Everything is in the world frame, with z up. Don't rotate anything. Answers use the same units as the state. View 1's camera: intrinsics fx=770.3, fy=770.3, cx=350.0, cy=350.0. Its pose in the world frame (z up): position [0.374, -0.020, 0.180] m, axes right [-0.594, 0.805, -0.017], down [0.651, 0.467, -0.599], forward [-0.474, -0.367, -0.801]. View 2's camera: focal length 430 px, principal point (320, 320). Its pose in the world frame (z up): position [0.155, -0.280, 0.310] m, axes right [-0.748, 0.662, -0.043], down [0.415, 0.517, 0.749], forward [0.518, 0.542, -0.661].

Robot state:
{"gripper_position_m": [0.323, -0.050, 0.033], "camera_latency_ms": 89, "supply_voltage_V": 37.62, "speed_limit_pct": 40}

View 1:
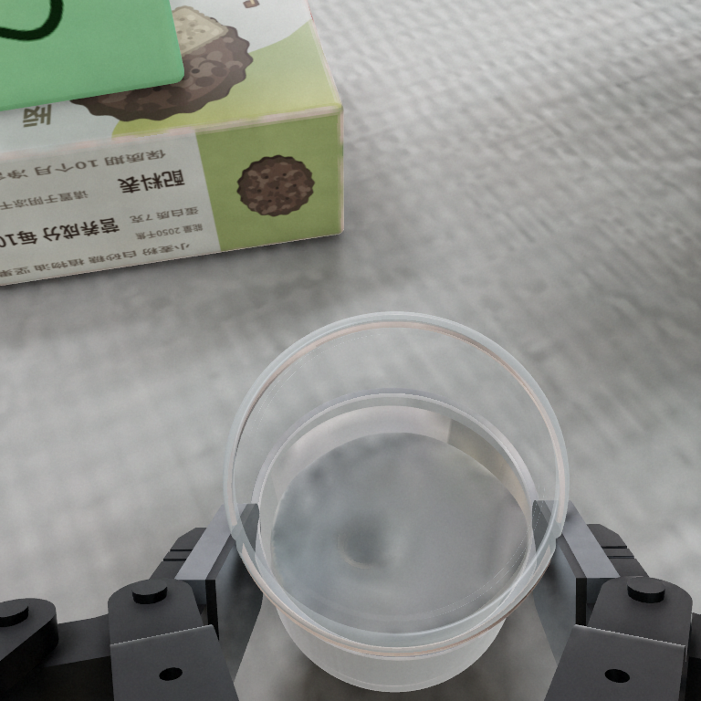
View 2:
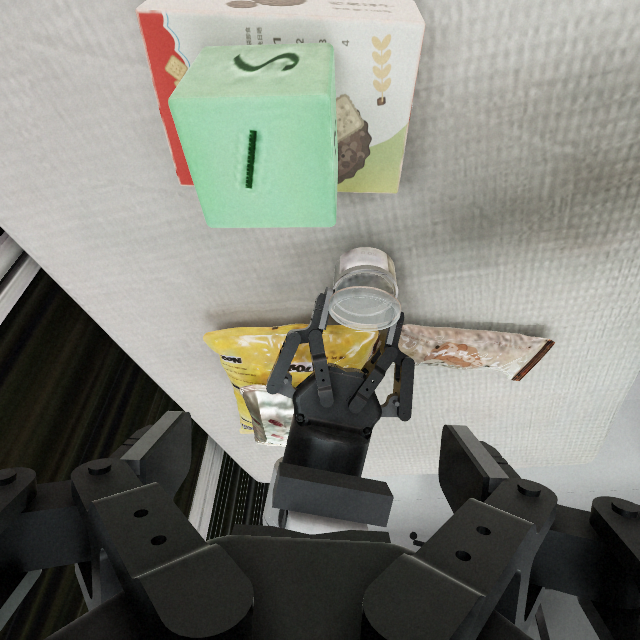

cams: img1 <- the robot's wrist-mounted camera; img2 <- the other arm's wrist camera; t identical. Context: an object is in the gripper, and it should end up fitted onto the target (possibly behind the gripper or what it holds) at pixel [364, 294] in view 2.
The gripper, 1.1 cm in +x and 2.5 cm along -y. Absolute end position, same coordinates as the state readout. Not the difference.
[0.334, -0.075, 0.033]
